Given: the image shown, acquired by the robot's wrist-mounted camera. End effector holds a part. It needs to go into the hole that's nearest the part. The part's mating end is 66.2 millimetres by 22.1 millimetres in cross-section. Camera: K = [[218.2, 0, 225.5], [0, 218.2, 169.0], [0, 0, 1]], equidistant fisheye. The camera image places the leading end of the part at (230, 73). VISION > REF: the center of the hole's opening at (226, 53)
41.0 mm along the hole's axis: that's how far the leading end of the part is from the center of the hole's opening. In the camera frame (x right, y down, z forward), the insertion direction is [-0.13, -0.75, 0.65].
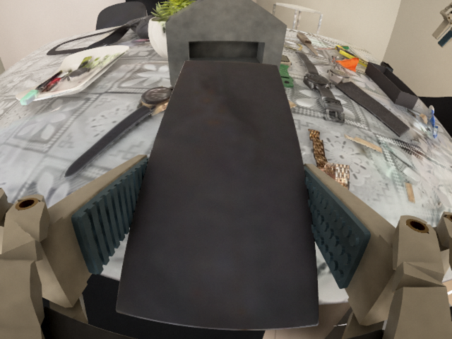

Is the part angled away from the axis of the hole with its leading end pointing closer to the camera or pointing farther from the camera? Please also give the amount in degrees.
2 degrees closer
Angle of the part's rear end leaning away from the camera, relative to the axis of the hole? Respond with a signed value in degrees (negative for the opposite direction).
2
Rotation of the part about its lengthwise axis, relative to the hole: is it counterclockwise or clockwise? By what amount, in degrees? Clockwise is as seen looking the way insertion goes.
1 degree counterclockwise
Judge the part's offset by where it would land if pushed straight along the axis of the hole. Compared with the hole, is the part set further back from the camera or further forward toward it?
Further back
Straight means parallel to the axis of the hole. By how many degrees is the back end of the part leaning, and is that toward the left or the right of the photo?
12°, toward the left.
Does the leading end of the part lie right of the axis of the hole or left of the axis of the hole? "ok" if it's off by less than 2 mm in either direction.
Left
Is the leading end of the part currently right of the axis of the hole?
No
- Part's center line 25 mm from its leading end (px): (229, 92)
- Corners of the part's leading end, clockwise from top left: (185, 60), (277, 64), (272, 89), (187, 84)
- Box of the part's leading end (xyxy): [185, 60, 277, 89]
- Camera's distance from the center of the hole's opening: 20.2 cm
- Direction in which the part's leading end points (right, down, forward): [0.05, -0.82, 0.57]
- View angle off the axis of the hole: 20 degrees
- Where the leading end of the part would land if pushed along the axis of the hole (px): (223, 56)
